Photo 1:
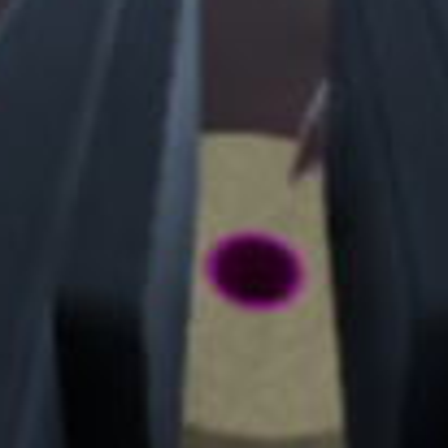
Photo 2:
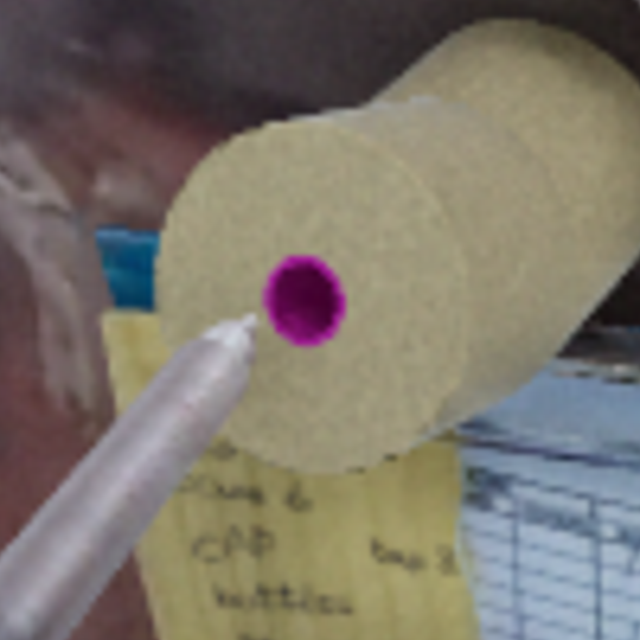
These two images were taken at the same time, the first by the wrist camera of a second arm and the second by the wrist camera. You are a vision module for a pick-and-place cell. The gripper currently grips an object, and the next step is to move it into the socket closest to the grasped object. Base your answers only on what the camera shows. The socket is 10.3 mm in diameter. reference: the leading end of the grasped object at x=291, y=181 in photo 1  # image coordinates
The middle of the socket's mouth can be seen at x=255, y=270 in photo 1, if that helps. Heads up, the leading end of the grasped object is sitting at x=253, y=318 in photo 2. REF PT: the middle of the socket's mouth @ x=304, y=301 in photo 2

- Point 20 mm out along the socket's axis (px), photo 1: x=281, y=164
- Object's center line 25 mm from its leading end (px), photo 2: x=198, y=388
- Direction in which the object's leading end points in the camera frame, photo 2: [0.32, -0.30, 0.90]
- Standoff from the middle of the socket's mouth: 16.7 mm
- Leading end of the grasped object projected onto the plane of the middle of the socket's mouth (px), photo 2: x=315, y=297
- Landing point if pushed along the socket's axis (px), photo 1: x=268, y=268
